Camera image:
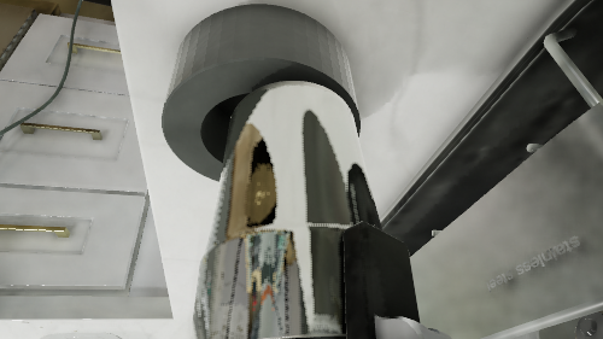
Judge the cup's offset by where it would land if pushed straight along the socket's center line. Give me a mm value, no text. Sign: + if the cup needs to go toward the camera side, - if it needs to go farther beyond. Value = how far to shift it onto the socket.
-15.1
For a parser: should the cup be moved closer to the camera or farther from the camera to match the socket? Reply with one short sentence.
It should be moved farther from the camera.
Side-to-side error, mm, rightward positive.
13.6 mm
